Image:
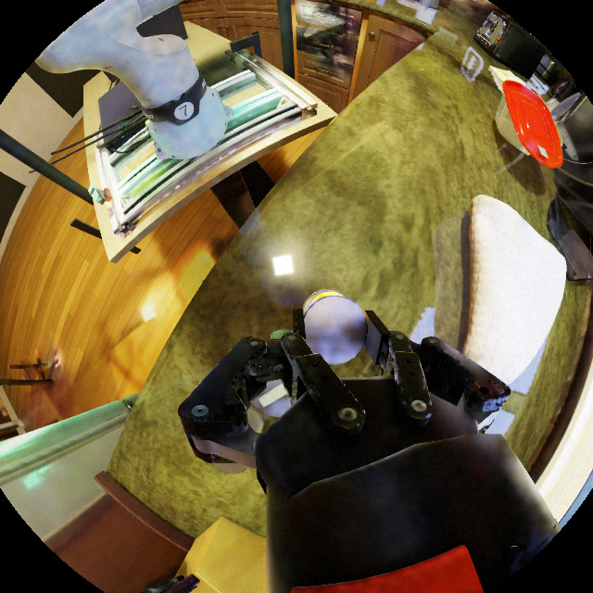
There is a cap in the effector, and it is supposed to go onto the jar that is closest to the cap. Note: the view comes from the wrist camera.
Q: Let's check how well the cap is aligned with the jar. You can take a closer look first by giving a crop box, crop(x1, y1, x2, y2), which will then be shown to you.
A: crop(260, 290, 410, 440)
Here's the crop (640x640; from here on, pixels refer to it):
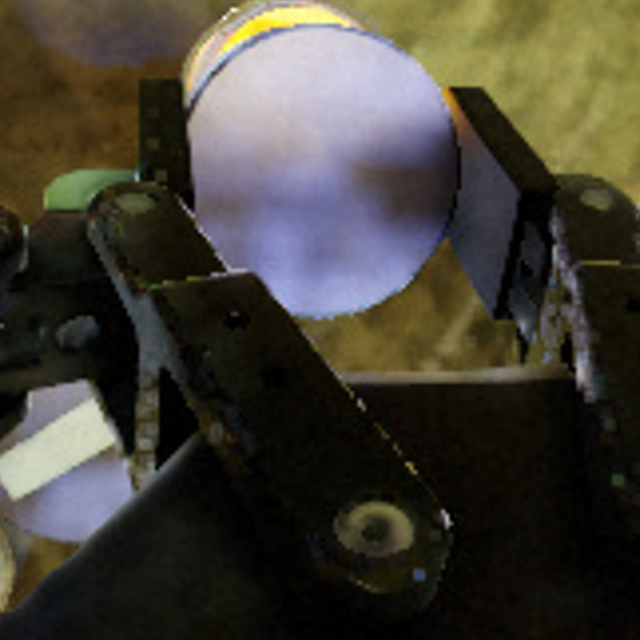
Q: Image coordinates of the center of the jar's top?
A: (304,99)
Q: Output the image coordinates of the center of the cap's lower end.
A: (307,164)
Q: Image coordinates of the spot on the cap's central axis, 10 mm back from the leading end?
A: (316,167)
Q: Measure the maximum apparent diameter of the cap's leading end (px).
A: 280
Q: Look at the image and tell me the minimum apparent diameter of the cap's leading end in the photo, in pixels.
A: 271
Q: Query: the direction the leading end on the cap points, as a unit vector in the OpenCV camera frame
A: [0.02, 0.09, 1.00]
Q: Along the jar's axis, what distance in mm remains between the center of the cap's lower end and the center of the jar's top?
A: Unclear from nearly end-on: roughly 16 to 36 mm. A look from the side would settle it.
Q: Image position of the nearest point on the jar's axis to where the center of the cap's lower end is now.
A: (318,94)
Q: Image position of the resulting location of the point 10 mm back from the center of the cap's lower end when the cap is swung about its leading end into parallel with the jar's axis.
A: (315,166)
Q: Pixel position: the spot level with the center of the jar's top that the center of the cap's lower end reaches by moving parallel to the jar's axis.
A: (294,161)
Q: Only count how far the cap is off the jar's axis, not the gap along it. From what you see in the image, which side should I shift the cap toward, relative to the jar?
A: The right
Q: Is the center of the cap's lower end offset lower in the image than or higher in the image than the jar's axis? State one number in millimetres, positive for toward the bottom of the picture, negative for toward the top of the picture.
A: 11.4
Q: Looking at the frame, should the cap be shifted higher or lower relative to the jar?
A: Higher
